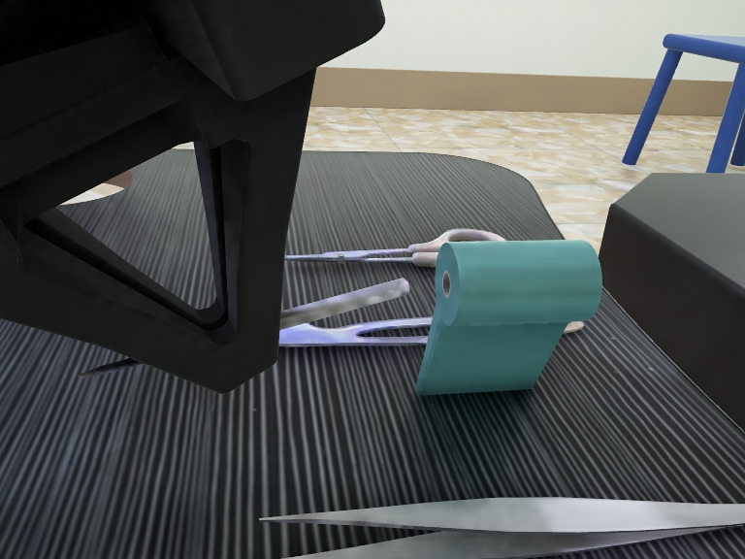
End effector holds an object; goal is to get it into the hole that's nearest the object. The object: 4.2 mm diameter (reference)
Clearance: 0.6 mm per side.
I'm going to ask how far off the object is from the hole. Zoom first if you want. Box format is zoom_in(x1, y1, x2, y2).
zoom_in(240, 170, 480, 410)
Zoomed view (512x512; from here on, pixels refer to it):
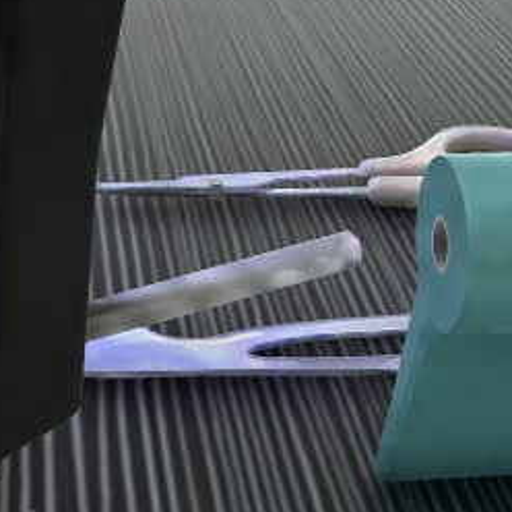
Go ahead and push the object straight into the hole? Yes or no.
No. Swing the object's back end 12.4° up in the image and 15.3° away from the camera, pivoting on its leading end. Move the object 2.2 mm toward the camera. Then push it straight in.
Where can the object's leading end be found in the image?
[354, 247]
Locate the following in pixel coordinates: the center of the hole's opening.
[440, 244]
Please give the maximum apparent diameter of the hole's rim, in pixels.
48
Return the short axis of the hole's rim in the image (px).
14
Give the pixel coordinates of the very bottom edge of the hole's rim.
[440, 268]
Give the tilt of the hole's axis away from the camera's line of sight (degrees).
73.1
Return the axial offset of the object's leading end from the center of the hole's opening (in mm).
9.4
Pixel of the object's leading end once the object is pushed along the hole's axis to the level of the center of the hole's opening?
[434, 245]
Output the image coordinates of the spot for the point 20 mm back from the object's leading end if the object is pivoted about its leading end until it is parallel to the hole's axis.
[177, 252]
